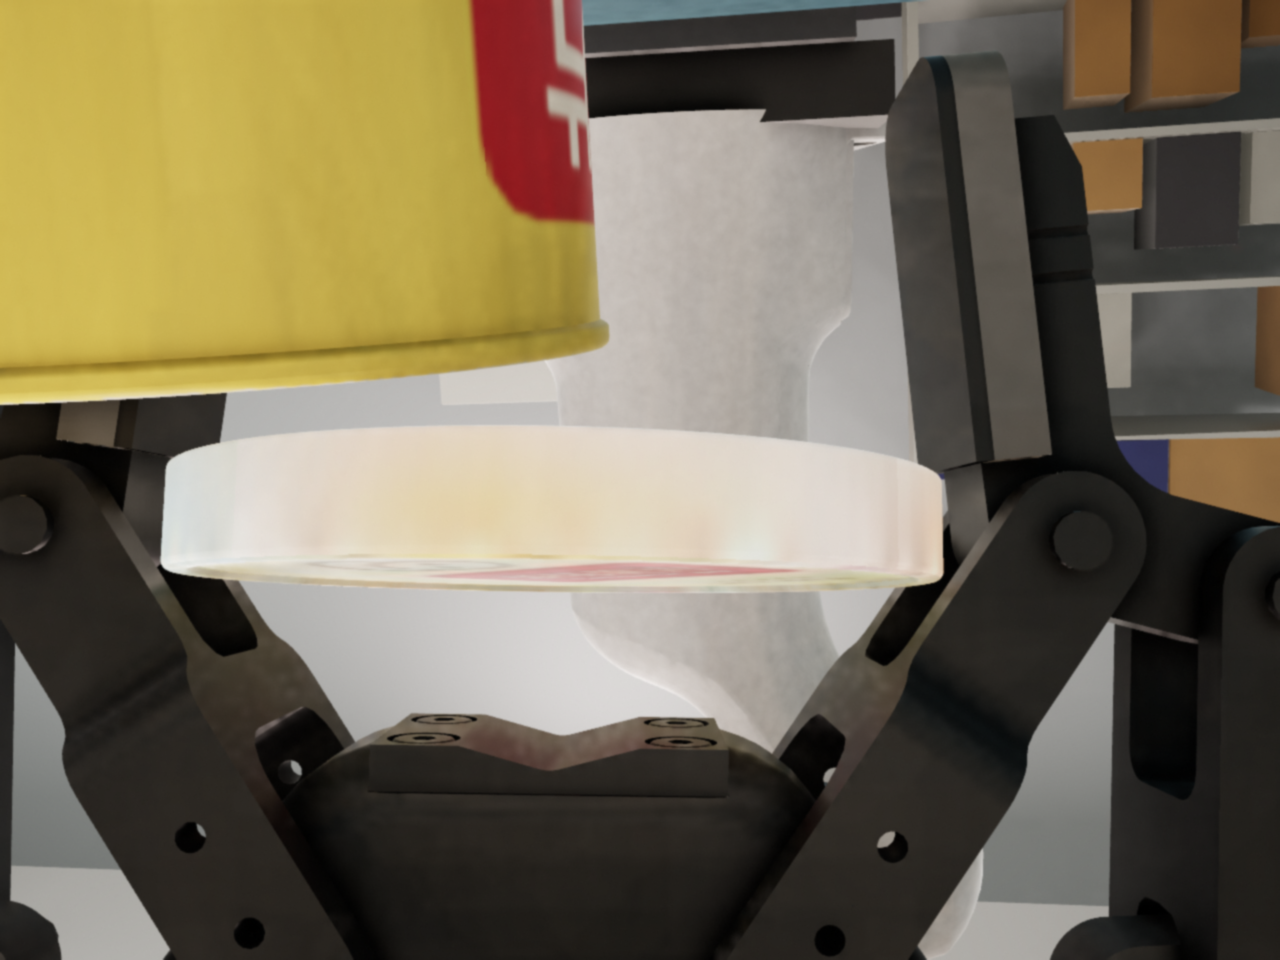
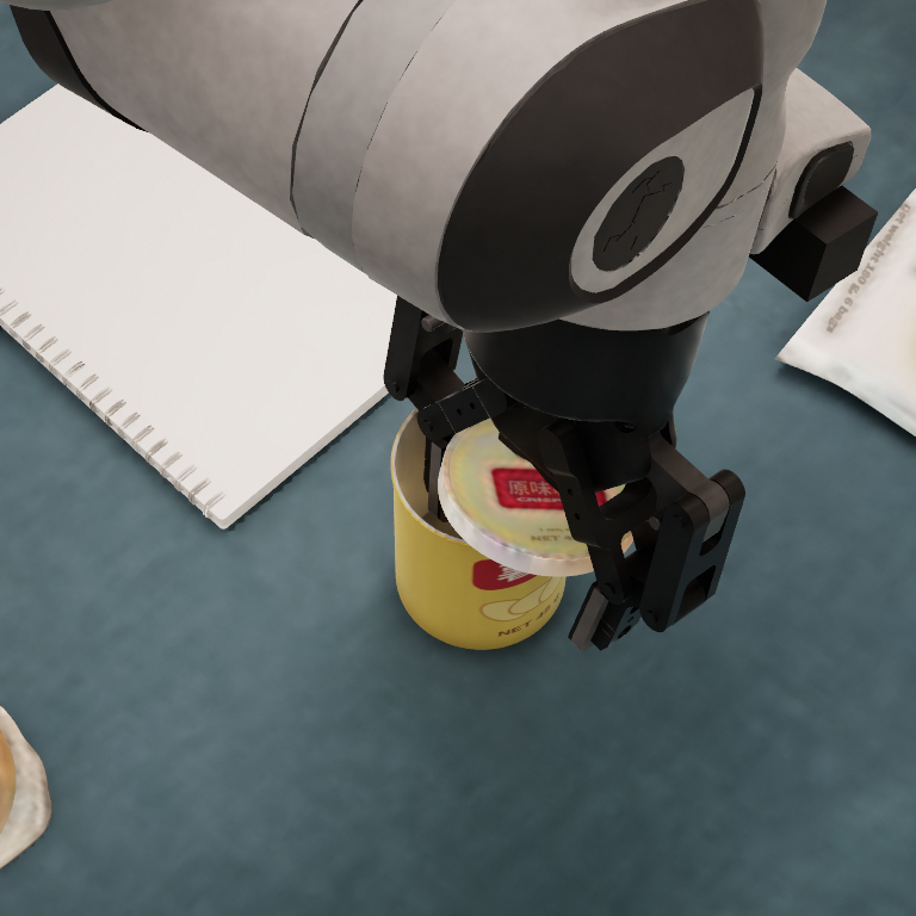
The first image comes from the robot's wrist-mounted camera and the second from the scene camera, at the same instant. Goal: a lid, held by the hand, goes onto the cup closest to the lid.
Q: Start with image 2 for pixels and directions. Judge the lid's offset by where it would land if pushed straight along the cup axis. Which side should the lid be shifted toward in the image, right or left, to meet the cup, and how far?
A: Left, 19 mm
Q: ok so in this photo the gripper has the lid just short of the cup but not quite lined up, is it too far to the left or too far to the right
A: too far to the right
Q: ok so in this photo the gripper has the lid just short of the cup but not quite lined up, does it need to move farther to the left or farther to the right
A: farther to the left
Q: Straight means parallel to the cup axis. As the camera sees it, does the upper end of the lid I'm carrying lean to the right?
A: Yes
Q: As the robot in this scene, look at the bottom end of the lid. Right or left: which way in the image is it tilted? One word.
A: left
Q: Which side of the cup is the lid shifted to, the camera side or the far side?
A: The camera side, 20 mm.
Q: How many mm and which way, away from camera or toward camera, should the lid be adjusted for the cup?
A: 20 mm away from the camera.
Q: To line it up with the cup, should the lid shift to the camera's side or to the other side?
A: the other side
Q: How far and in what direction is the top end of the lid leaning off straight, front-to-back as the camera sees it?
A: 14.5° away from the camera
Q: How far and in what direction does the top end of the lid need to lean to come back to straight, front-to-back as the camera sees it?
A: 14.5° toward the camera
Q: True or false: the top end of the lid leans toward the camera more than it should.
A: False
